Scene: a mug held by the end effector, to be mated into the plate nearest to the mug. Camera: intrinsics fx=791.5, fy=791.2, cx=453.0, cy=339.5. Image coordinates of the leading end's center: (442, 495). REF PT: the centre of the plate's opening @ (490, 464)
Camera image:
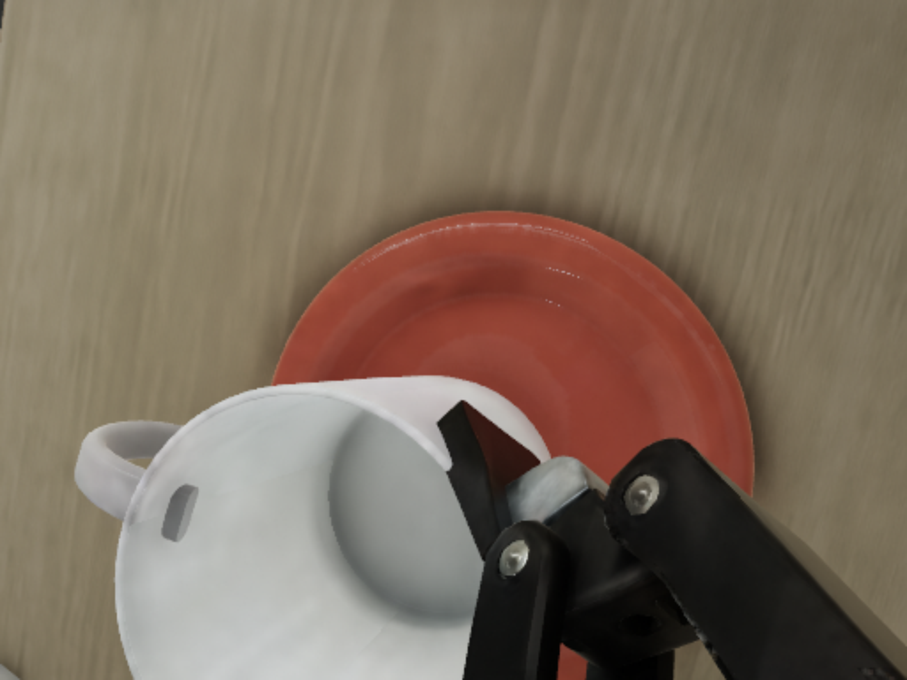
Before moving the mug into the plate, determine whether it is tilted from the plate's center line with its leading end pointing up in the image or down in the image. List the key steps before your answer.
Leading end at (442, 495)
50 mm back along its center line: (374, 547)
If it were straight, that would be at (390, 557)
The difference has a component of 8.1 px up in the image
At about 4.69 px/mm, that's 8.1 / 4.69 = 1.7 mm
Its tail end leans asin(1.7 / 50) = 2° that way, so its leading end points down in the image
Answer: Down
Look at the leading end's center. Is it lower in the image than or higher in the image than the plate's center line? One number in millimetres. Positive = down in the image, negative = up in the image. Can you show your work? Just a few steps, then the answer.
Leading end at (442, 495), plate at (490, 464)
Gap along the axis ≈ 5.3 mm
Pushed straight in, it lands at (446, 490)
Its miss has a component of 28.6 px down in the image
Scale that way ≈ 3.59 px/mm
Offset = 28.6 / 3.59 = 8.0 mm
Answer: +8.0
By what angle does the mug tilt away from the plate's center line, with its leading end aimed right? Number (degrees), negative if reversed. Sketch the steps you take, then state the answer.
Leading end at (442, 495)
50 mm back along its center line: (374, 547)
If it were straight, that would be at (390, 557)
The difference has a component of 16.2 px left
At about 4.62 px/mm, that's 16.2 / 4.62 = 3.5 mm
Its tail end leans asin(3.5 / 50) = 4° that way, so its leading end points right
Answer: +4
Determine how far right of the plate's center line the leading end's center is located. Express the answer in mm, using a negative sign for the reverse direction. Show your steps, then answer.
Leading end at (442, 495), plate at (490, 464)
Gap along the axis ≈ 5.3 mm
Pushed straight in, it lands at (446, 490)
Its miss has a component of 43.8 px left
Scale that way ≈ 3.58 px/mm
Offset = 43.8 / 3.58 = 12.2 mm
Answer: -12.2
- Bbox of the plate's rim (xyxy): [298, 259, 703, 663]
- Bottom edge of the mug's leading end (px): (441, 613)
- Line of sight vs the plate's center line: 15 deg
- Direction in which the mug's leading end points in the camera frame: [0.27, -0.03, 0.96]
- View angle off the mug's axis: 21 deg
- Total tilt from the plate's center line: 4 deg
